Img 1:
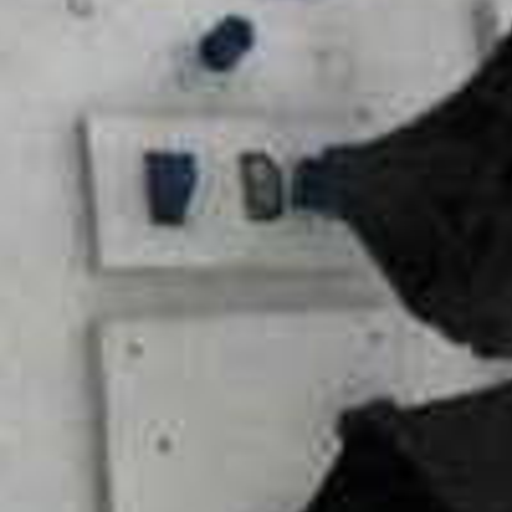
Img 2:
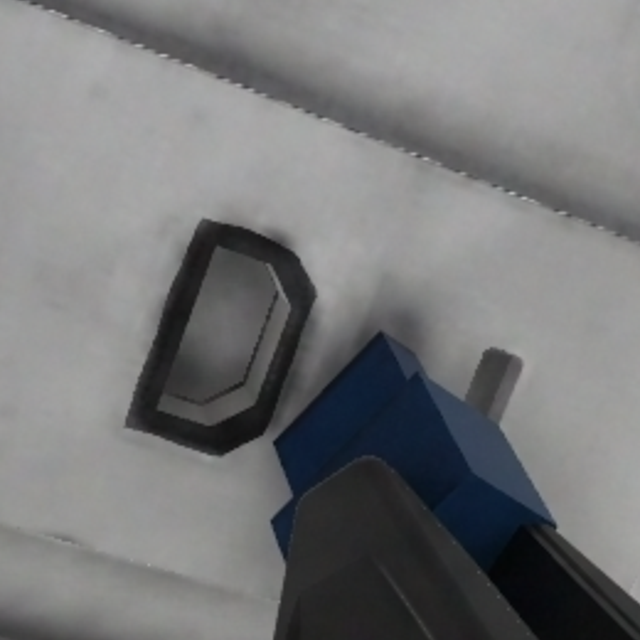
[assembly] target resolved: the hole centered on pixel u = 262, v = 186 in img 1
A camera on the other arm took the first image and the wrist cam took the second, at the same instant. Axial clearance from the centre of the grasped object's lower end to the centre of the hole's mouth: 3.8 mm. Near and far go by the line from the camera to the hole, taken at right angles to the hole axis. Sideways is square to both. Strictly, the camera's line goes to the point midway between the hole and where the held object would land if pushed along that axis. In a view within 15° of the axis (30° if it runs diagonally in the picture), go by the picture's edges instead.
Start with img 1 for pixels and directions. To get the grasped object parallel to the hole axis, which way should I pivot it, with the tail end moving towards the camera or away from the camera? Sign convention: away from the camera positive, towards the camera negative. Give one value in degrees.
-3
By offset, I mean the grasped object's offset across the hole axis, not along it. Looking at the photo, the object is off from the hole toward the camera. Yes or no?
No
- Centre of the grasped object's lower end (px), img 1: (303, 185)
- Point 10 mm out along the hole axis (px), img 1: (278, 175)
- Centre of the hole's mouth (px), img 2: (229, 343)
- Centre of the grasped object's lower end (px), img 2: (352, 404)
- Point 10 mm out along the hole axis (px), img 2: (242, 367)
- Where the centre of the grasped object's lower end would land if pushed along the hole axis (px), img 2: (345, 394)
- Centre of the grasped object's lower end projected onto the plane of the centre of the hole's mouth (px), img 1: (297, 189)
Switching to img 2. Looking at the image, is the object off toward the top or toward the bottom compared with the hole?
It's off toward the bottom of the image.
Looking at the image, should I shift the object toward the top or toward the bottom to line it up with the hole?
Shift it toward the top of the image.
